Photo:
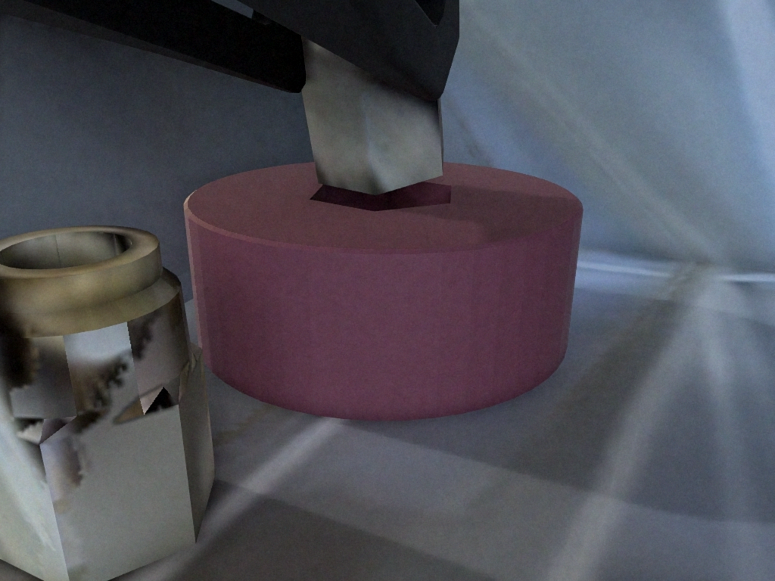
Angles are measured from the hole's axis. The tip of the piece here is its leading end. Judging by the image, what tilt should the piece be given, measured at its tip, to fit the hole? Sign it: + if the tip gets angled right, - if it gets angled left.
-6.5°
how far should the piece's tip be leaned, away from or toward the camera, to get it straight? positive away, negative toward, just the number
-12.3°
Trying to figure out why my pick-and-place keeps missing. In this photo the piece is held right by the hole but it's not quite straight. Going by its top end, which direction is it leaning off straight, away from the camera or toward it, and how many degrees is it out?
Toward the camera, 12.3°
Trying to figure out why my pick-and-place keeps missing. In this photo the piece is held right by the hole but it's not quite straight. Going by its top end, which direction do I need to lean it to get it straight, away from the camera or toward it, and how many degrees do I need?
Away from the camera, 12.3°
